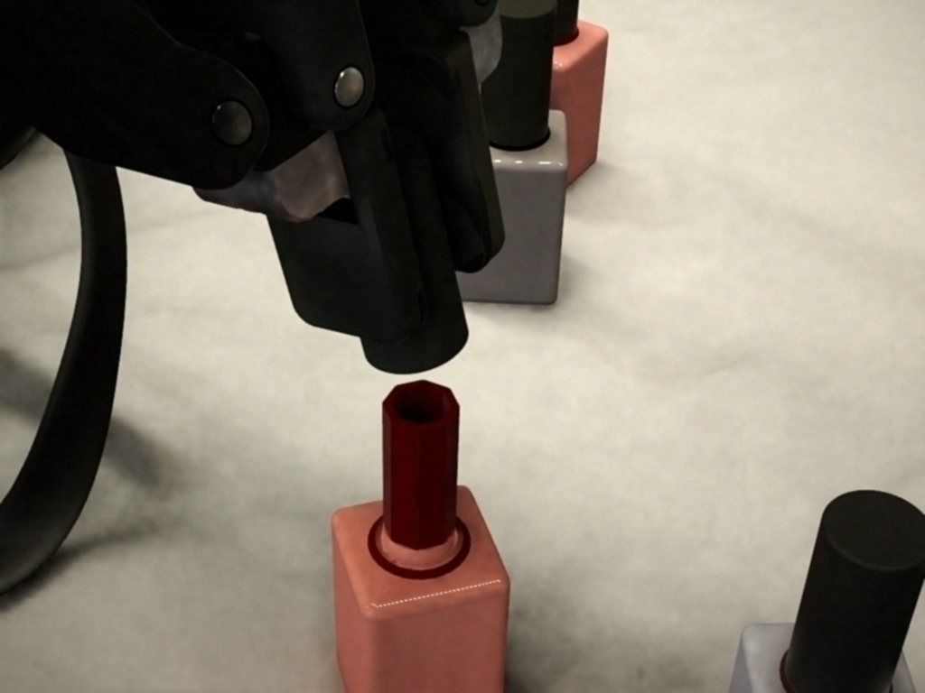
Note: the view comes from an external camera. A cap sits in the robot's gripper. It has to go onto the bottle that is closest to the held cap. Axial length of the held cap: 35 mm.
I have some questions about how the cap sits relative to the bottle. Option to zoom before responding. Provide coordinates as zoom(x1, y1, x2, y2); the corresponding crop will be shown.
zoom(290, 280, 520, 510)
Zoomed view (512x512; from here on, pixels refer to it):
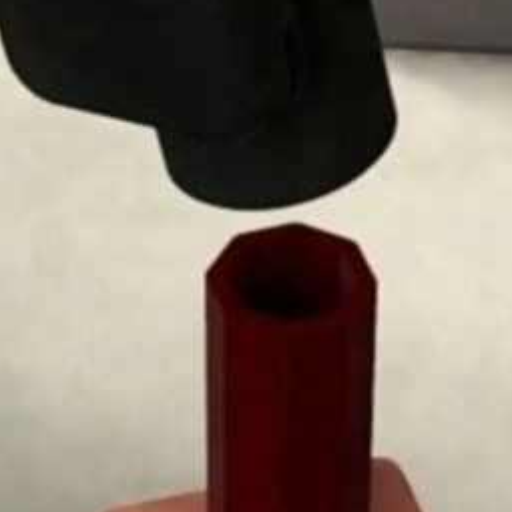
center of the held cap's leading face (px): [281, 140]
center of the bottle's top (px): [291, 278]
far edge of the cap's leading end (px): [284, 72]
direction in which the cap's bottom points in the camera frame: [0.19, 0.80, 0.58]
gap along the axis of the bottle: 14.3 mm
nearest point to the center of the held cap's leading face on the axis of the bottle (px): [293, 128]
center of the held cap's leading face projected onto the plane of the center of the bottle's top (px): [280, 289]

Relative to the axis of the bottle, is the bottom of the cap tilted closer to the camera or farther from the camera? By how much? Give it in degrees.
4° closer

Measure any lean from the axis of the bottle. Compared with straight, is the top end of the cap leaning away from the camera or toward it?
Away

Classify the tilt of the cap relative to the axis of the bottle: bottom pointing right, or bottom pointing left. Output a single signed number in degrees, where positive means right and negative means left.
12

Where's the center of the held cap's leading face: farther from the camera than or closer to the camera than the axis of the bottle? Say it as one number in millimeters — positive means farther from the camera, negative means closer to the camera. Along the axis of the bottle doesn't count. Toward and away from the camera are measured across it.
-1.3
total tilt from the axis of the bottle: 13°
